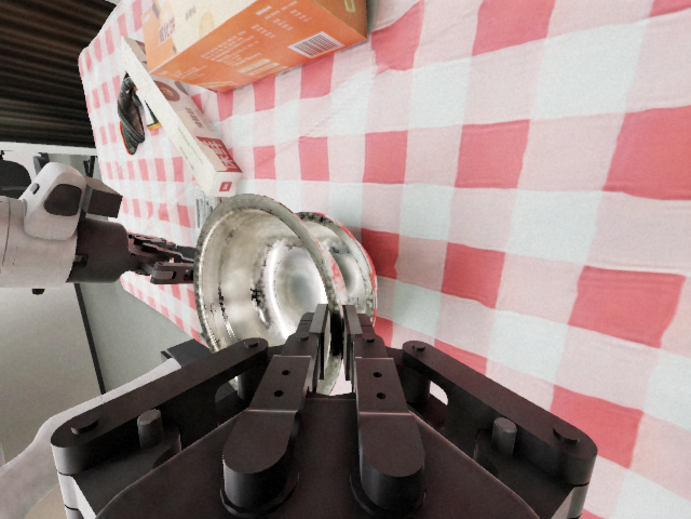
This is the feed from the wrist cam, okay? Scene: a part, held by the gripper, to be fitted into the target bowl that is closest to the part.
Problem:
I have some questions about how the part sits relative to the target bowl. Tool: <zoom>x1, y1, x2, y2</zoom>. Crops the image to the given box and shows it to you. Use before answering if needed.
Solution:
<zoom>190, 130, 510, 450</zoom>
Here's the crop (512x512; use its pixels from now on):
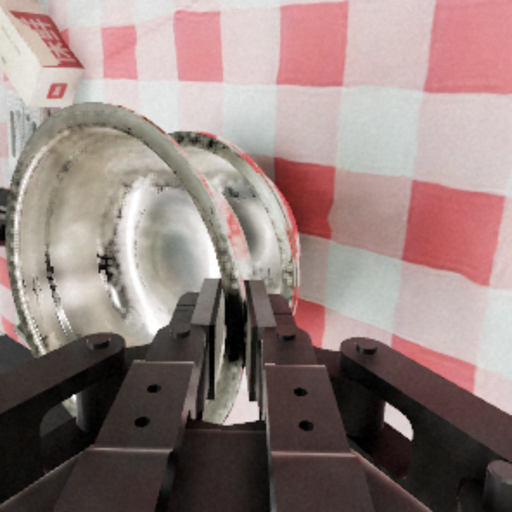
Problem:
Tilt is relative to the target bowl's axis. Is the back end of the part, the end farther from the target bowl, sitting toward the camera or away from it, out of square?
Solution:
Toward the camera
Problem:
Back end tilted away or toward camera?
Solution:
toward
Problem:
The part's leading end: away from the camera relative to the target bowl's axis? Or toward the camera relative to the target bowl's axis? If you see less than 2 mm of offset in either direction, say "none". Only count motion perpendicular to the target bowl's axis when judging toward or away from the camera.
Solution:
Toward
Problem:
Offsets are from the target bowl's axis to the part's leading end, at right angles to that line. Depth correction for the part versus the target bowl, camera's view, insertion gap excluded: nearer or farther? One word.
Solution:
farther
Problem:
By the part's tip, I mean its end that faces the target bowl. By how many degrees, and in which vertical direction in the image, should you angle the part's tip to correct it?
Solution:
2° up
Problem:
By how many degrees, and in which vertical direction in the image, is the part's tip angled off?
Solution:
2° down
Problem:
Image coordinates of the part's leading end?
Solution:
(181, 258)
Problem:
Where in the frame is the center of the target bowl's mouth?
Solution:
(194, 252)
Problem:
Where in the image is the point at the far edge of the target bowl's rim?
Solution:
(136, 273)
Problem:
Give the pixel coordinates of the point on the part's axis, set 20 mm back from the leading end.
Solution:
(147, 269)
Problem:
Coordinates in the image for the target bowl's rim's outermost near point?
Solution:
(273, 222)
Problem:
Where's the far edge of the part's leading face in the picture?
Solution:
(133, 276)
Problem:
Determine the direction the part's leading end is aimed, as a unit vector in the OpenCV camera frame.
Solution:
[0.58, -0.14, 0.80]
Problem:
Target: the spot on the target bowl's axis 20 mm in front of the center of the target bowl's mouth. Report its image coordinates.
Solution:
(166, 262)
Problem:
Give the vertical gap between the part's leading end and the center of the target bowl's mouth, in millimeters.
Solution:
36.2
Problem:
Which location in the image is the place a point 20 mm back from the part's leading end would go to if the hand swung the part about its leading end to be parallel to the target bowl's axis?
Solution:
(145, 271)
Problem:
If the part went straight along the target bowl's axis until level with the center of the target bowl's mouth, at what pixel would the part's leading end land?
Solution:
(234, 238)
